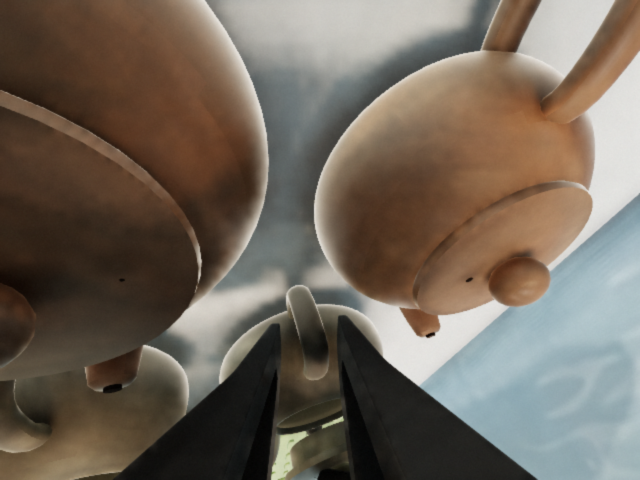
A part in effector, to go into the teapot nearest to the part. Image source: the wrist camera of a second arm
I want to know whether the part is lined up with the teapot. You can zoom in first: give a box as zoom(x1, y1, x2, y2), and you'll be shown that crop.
zoom(230, 320, 390, 480)
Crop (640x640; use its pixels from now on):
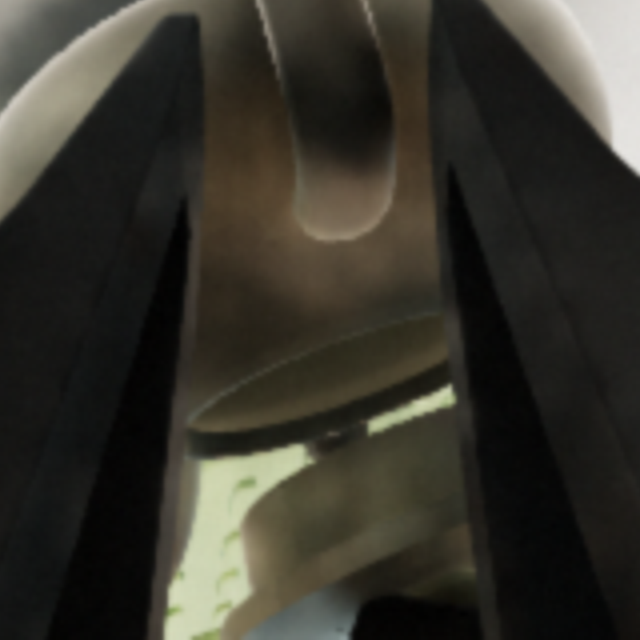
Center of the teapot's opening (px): (352, 383)
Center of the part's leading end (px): (397, 463)
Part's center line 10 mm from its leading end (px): (429, 568)
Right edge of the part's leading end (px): (548, 401)
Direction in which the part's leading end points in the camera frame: [-0.32, -0.68, 0.66]
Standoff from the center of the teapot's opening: 9.3 mm
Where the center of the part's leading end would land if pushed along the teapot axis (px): (370, 373)
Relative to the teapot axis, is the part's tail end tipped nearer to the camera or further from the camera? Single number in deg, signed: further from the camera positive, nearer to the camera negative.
-1.1
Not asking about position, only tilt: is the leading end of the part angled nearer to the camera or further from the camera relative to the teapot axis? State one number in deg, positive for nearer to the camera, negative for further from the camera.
-1.1
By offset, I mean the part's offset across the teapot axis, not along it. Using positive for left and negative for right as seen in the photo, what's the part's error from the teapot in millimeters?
-2.3 mm
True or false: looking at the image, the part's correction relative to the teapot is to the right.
False
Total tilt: 1.3°
